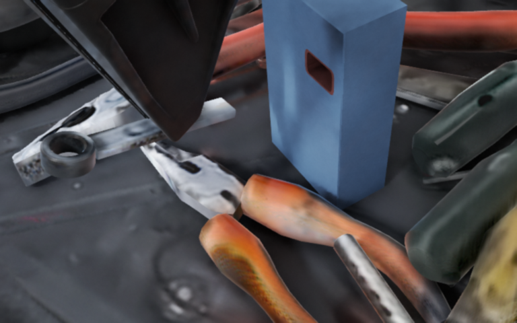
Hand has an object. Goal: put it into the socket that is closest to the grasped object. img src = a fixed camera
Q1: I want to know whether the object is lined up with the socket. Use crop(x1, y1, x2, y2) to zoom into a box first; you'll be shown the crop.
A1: crop(170, 0, 370, 200)
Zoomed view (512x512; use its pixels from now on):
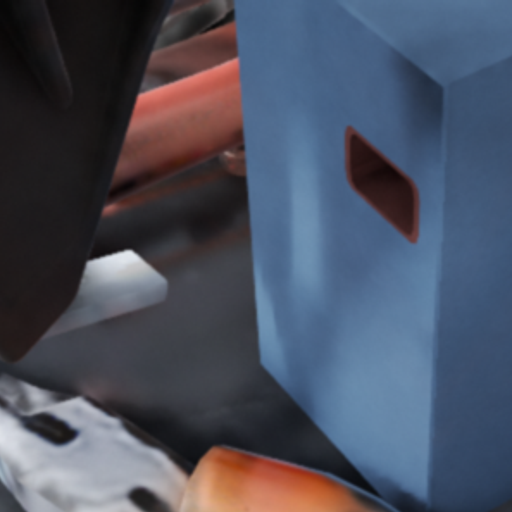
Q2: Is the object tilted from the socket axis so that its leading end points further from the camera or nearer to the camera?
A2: Further
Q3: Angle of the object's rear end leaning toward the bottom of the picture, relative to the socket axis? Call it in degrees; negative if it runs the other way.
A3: -6
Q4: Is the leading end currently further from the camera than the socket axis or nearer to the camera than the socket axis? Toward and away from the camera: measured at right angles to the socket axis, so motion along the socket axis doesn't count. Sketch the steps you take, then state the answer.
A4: Leading end at (146, 275), socket at (381, 184)
Gap along the axis ≈ 33.1 mm
Pushed straight in, it lands at (351, 182)
Its miss has a component of 26.2 px further from the camera
Scale that way ≈ 3.23 px/mm
Offset = 26.2 / 3.23 = 8.1 mm
Final answer: Further
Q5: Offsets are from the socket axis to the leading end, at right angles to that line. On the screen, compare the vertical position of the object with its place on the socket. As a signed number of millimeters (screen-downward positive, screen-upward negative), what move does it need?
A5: +2.0 mm
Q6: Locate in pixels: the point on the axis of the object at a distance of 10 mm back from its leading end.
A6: (85, 293)
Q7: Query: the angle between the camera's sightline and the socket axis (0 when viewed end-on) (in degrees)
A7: 63
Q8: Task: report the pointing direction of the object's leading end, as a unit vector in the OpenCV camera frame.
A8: [0.76, -0.29, 0.58]
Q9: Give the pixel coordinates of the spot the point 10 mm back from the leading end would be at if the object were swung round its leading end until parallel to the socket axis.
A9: (80, 305)
